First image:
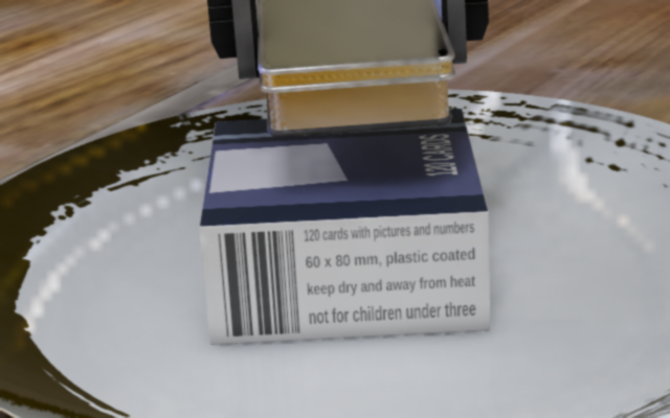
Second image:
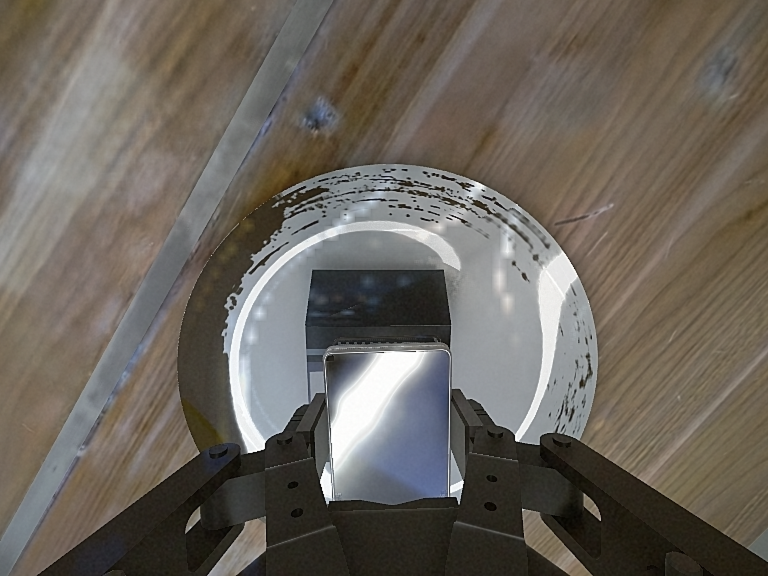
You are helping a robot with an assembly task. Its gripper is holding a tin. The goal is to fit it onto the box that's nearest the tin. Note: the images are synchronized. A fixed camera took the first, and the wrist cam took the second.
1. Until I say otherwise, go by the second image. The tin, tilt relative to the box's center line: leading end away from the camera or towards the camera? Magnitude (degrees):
1° towards

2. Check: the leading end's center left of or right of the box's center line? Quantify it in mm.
5 mm right

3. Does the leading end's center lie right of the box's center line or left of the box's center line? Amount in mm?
5 mm right

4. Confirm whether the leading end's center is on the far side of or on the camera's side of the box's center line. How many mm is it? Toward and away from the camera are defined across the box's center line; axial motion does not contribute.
5 mm to the camera's side

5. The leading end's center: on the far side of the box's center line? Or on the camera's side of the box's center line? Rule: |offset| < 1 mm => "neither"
camera's side

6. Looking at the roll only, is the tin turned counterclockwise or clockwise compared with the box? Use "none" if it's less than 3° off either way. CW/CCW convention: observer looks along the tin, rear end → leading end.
none

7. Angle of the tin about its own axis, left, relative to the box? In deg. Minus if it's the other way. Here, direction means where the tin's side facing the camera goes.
2
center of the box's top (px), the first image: (340, 161)
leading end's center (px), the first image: (353, 87)
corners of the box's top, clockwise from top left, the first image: (214, 120), (462, 106), (489, 211), (197, 226)
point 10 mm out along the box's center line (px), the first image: (339, 129)
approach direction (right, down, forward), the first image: [0.05, 0.92, 0.39]
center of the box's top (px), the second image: (378, 395)
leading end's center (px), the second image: (388, 407)
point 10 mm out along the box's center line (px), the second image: (378, 405)
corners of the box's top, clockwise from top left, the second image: (304, 323), (452, 322), (446, 461), (310, 463)
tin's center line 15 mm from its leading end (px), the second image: (389, 426)
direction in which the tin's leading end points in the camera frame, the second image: [-0.01, -0.19, 0.98]
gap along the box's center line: 21 mm
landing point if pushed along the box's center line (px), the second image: (387, 386)
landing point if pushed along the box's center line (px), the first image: (356, 154)
